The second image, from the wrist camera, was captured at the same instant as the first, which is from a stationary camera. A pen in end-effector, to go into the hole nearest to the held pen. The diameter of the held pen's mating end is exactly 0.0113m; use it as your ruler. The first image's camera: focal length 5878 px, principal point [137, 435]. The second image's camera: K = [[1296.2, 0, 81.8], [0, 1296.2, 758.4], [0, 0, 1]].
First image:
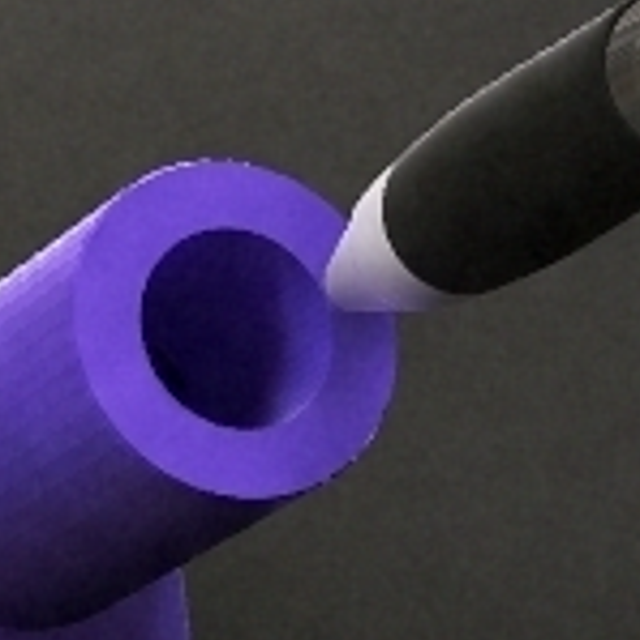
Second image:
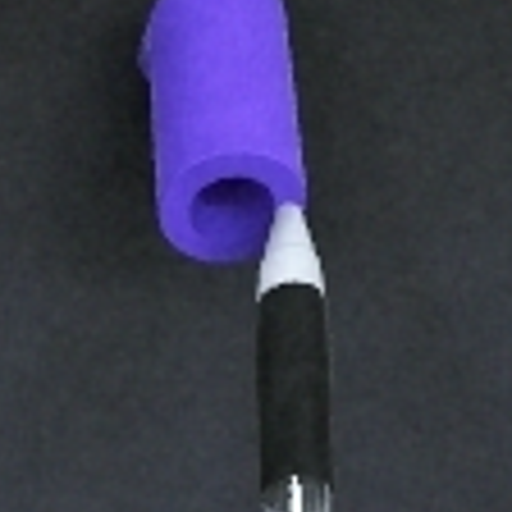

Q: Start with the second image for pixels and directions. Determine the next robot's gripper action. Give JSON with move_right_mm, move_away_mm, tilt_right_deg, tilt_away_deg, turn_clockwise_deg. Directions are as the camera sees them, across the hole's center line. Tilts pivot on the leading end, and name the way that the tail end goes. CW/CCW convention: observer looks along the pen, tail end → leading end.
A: {"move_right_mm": -8.9, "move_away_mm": -2.0, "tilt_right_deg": 3, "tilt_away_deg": 0, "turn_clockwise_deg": 0}
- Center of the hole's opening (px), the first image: [237, 328]
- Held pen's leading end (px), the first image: [350, 283]
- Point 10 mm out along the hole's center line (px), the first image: [297, 288]
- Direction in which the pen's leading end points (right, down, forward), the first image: [-0.33, 0.21, 0.92]
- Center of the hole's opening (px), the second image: [231, 210]
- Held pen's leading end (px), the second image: [288, 211]
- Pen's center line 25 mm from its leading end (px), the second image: [292, 337]
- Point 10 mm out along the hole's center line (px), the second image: [236, 259]
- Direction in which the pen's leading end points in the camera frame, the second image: [0.03, -0.93, 0.35]
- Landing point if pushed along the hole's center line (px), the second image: [288, 210]
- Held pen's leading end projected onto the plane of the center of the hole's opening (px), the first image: [349, 284]
